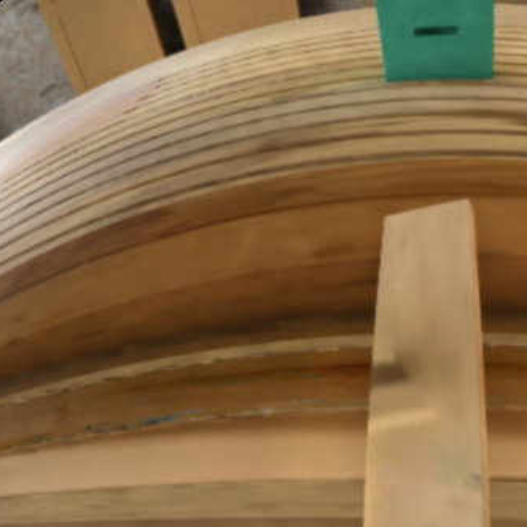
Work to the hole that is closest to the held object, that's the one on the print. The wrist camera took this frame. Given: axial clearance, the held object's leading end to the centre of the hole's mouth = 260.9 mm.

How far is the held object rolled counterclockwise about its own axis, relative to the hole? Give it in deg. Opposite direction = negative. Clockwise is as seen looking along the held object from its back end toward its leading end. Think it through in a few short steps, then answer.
Across its leading end, its midline runs from [387, 222] to [471, 202]
Matched to the hole, that would run from [384, 214] to [472, 210]
So it's rolled about 14° counterclockwise
=> 14
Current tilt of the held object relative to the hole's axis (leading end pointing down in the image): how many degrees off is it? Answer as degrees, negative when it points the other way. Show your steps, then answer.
Leading end at [428, 212]
50 mm back along its center line: [427, 318]
If it were straight, that would be at [424, 312]
The difference has a component of 5.9 px down in the image
At about 2.3 px/mm, that's 5.9 / 2.3 = 2.6 mm
Its back end leans asin(2.6 / 50) = 3° that way, so its leading end points up in the image
=> -3
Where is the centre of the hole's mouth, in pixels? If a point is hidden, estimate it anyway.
[435, 31]
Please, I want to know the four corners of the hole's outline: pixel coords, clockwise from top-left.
[413, 28], [457, 26], [458, 34], [414, 36]
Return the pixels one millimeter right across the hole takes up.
1.4
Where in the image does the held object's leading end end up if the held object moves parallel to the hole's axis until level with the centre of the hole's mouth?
[437, 31]
